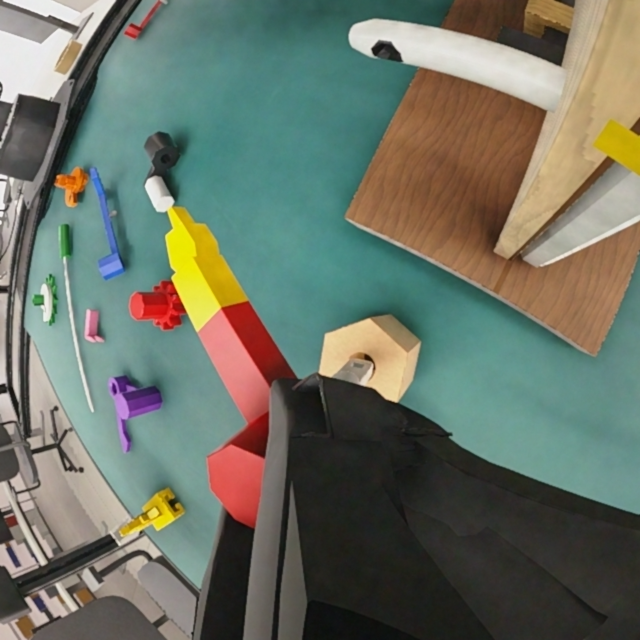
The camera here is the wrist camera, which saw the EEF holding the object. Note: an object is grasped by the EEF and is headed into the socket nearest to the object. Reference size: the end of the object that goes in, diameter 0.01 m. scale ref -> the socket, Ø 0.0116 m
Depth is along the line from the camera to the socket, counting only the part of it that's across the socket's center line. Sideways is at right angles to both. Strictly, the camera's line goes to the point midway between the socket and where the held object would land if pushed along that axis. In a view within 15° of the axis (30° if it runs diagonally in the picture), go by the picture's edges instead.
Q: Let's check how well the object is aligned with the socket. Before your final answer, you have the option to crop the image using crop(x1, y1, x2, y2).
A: crop(320, 320, 420, 420)
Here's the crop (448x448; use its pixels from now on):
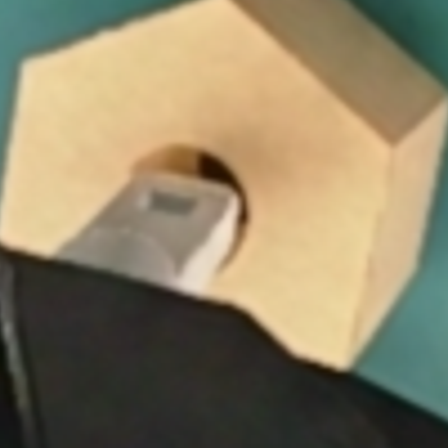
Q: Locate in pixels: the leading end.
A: (196, 192)
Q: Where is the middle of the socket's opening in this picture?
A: (181, 213)
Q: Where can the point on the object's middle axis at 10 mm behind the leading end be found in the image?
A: (163, 233)
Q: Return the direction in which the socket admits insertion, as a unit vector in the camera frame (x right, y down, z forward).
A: [0.42, -0.05, 0.91]
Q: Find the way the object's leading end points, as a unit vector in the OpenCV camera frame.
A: [0.37, -0.19, 0.91]
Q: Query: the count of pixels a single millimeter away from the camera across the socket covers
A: 11.3
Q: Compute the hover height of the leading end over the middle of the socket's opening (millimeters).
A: 1.4
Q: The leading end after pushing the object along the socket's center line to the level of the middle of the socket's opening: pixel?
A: (201, 189)
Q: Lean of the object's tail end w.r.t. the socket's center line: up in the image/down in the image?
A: down
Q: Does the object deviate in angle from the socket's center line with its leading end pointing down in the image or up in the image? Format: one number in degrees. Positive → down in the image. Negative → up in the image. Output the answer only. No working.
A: -8
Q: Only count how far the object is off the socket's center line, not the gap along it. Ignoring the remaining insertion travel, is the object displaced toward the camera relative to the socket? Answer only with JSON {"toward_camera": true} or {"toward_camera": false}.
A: {"toward_camera": true}
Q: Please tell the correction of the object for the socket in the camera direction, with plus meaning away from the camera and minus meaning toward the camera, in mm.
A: +2.6 mm
